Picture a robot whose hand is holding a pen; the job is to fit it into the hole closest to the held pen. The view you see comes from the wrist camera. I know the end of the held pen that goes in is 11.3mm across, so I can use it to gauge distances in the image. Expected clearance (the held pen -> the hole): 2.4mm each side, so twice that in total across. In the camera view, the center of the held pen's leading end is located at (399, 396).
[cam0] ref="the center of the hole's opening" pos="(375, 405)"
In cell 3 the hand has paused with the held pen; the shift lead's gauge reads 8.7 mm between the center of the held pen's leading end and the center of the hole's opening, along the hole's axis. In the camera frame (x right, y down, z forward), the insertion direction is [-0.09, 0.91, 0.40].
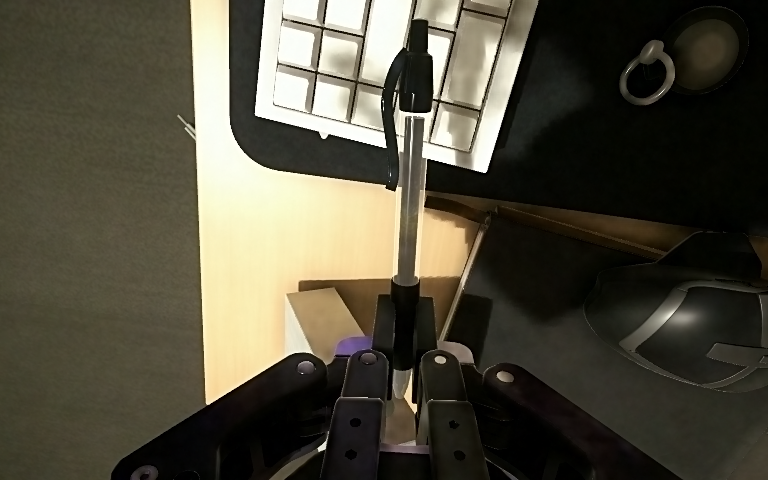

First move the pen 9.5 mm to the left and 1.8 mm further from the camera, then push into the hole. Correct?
No. Tilt the pen's rear end 4 degrees to the right, pivoting on its leading end. Then make that move, and slide it straight in.
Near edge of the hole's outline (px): (373, 419)
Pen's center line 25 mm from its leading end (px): (402, 346)
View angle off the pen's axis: 49 degrees
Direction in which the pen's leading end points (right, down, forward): [-0.03, 0.92, 0.39]
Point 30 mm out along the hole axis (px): (382, 348)
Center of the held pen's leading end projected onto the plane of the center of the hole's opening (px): (397, 411)
